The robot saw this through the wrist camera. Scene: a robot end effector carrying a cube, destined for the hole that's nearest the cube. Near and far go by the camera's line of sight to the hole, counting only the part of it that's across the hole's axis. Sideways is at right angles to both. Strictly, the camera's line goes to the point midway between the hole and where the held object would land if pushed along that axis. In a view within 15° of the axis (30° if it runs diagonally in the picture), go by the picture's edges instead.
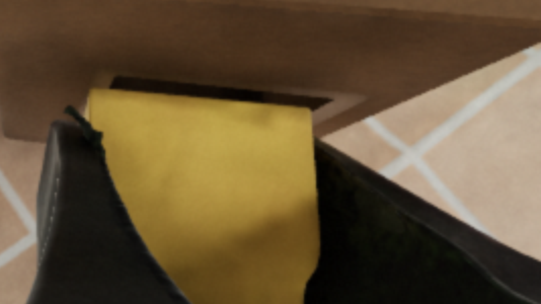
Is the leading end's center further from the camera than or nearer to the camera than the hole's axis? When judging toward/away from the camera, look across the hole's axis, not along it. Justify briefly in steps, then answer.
Leading end at (179, 112), hole at (197, 109)
Gap along the axis ≈ 3.4 mm
Pushed straight in, it lands at (179, 95)
Its miss has a component of 13.7 px nearer to the camera
Scale that way ≈ 1.27 px/mm
Offset = 13.7 / 1.27 = 10.8 mm
=> Nearer
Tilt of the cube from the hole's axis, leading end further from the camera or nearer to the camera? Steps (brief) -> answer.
If it were straight, the cube would be seen about 77° from end-on
It's seen about 80° from end-on
Its rear end leans 80 - 77 = 3° further from the camera, so its leading end points nearer to the camera
=> Nearer
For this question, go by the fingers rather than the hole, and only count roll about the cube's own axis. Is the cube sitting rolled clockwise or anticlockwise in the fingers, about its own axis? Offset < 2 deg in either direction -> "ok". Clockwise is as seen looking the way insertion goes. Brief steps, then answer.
Across its leading end, its midline runs from (86, 103) to (278, 122)
Square in the fingers, that would run from (89, 100) to (270, 124)
So it's rolled about 13° anticlockwise
=> Anticlockwise
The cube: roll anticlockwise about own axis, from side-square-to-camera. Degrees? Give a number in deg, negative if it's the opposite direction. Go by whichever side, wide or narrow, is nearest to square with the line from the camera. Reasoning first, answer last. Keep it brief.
Across its leading end, its midline runs from (86, 103) to (278, 122)
Square to the camera, that would run from (86, 106) to (282, 119)
So it's rolled about 9° clockwise
=> -9
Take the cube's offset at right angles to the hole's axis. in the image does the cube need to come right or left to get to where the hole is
right
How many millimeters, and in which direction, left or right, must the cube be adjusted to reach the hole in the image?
3.2 mm, right
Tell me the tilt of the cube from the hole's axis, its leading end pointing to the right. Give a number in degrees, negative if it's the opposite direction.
0
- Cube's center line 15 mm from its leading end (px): (178, 195)
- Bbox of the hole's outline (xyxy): [95, 75, 337, 137]
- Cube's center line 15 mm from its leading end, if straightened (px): (178, 194)
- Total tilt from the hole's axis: 4 deg
